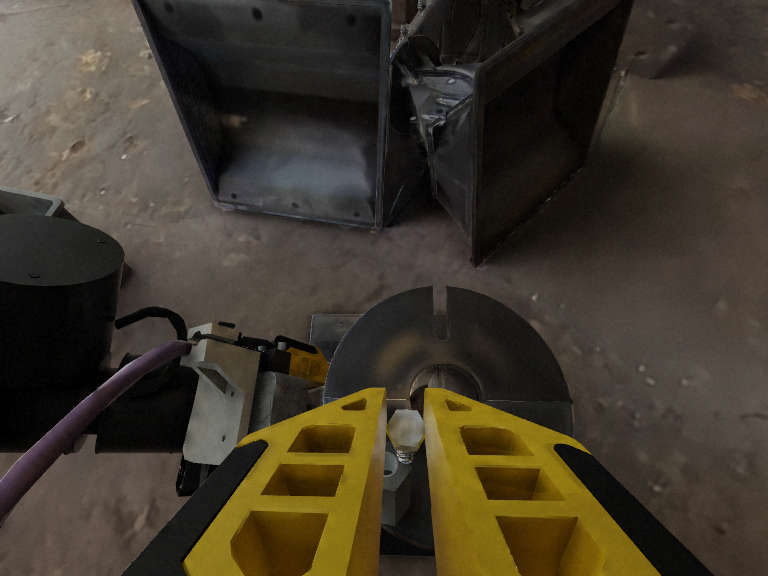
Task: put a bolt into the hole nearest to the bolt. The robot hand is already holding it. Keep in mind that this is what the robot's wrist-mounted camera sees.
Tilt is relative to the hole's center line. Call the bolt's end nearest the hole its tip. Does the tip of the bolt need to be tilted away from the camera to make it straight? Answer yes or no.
no
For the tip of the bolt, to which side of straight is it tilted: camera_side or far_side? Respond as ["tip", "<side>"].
["tip", "far_side"]
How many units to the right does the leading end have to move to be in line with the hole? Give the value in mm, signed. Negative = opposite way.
-6
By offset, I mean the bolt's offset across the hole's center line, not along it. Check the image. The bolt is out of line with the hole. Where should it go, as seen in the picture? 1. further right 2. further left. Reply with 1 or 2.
2
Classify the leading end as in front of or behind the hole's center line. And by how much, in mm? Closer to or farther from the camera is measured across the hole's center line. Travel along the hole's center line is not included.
3 mm behind
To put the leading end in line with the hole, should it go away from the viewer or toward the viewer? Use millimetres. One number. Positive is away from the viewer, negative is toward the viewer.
-3
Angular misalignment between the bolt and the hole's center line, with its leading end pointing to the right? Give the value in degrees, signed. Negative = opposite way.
1
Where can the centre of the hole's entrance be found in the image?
(385, 464)
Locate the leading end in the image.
(405, 454)
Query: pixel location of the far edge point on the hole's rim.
(386, 453)
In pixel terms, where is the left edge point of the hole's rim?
(375, 463)
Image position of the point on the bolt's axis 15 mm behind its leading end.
(406, 438)
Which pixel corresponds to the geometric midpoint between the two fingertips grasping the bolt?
(405, 403)
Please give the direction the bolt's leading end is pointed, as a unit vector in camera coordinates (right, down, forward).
[0.04, 0.67, 0.74]
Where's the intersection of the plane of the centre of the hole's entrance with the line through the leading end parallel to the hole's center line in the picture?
(405, 456)
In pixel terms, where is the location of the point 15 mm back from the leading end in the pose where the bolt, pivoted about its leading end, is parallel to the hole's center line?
(406, 433)
